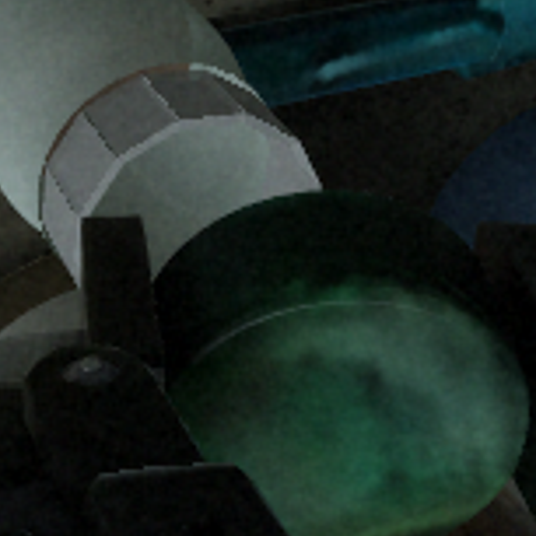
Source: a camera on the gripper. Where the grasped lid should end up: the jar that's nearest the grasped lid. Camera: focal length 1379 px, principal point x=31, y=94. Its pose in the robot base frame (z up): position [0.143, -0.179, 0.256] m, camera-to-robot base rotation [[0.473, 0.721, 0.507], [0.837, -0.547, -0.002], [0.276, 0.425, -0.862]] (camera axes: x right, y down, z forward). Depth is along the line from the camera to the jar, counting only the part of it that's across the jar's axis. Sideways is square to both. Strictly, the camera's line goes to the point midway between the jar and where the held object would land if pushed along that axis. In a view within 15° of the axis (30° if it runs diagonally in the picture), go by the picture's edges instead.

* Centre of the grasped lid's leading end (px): x=313, y=333
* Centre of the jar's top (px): x=199, y=234
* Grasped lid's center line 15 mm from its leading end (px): x=334, y=426
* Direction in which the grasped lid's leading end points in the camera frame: [0.02, -0.52, 0.85]
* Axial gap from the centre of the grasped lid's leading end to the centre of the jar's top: 27.6 mm
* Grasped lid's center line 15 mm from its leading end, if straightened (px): x=376, y=413
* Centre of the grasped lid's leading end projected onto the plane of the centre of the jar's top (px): x=220, y=214

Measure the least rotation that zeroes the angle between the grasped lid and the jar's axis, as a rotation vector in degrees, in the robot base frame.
[-18, 4, 0]

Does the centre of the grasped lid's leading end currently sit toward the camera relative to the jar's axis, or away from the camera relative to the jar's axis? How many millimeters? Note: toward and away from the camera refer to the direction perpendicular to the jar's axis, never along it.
Toward, 0.5 mm

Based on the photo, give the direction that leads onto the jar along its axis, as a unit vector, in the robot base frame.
[0.00, 0.00, -1.00]
